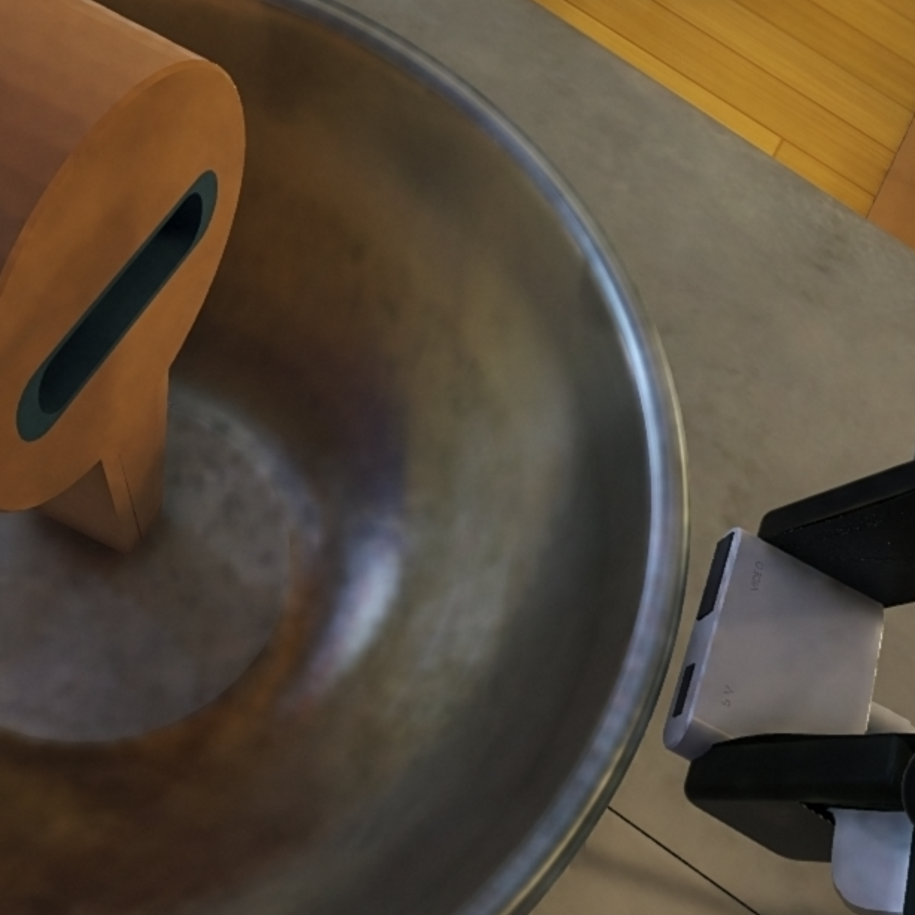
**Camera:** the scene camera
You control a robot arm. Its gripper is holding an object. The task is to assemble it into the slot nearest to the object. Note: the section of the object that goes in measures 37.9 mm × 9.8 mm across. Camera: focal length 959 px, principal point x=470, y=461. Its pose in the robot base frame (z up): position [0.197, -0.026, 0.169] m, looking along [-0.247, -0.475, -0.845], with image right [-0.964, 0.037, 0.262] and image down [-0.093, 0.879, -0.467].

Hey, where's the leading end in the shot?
x=697, y=628
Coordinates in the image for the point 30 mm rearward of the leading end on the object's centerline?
x=877, y=717
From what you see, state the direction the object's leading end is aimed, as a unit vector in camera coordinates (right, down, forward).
[-0.90, -0.44, -0.01]
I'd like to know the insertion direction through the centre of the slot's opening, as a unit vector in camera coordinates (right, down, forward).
[-0.89, -0.45, -0.03]
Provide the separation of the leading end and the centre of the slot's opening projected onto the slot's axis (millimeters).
94.2 mm
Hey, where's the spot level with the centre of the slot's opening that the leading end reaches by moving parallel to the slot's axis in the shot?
x=125, y=340
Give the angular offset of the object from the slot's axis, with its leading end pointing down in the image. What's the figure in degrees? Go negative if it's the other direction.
0
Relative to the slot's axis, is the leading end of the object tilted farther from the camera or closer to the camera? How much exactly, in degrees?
Farther, 1 degree
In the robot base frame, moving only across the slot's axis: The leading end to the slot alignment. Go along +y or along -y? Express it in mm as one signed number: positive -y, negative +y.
1.1
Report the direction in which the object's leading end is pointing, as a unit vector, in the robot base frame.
[0.91, -0.42, -0.02]
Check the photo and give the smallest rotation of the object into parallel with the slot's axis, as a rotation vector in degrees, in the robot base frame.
[0, -1, 0]
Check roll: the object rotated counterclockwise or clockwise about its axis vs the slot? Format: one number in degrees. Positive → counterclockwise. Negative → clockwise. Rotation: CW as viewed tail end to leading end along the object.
-1
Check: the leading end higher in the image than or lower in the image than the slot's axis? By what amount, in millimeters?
Lower, 5.4 mm
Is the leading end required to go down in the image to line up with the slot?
No
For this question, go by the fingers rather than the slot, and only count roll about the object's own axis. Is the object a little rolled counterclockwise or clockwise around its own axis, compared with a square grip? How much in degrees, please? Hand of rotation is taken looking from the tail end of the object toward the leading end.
Clockwise, 2 degrees
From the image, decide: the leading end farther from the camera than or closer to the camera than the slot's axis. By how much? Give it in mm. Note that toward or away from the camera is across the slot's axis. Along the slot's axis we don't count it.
Farther, 6.8 mm
